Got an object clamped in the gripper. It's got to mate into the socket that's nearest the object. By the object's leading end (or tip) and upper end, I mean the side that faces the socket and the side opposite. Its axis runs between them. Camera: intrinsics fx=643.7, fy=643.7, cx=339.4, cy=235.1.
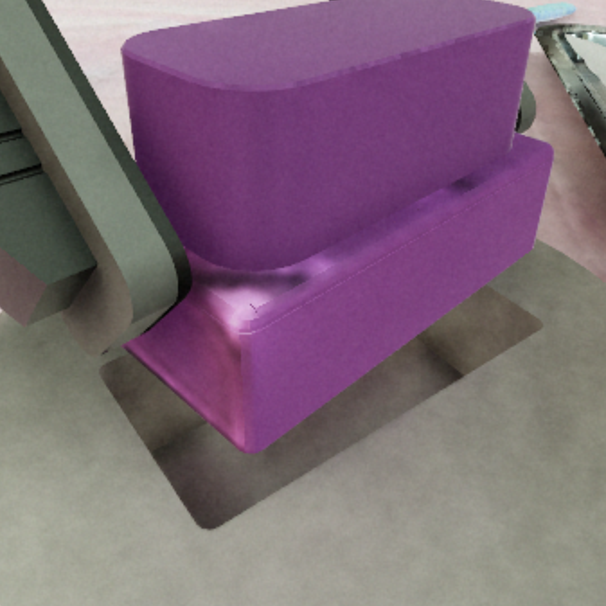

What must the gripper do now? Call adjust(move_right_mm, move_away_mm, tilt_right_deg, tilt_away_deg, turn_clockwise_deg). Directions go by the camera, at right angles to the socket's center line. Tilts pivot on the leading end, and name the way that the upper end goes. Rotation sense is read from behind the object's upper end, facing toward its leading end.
adjust(-0.1, -2.7, 1, -1, 8)
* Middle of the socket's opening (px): (337, 344)
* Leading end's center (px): (342, 282)
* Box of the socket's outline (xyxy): [94, 237, 548, 536]
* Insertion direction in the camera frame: [-0.06, 0.84, 0.53]
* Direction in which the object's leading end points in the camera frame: [-0.04, 0.86, 0.51]
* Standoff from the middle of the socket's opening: 10.3 mm
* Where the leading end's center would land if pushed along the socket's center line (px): (338, 333)
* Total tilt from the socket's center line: 2°
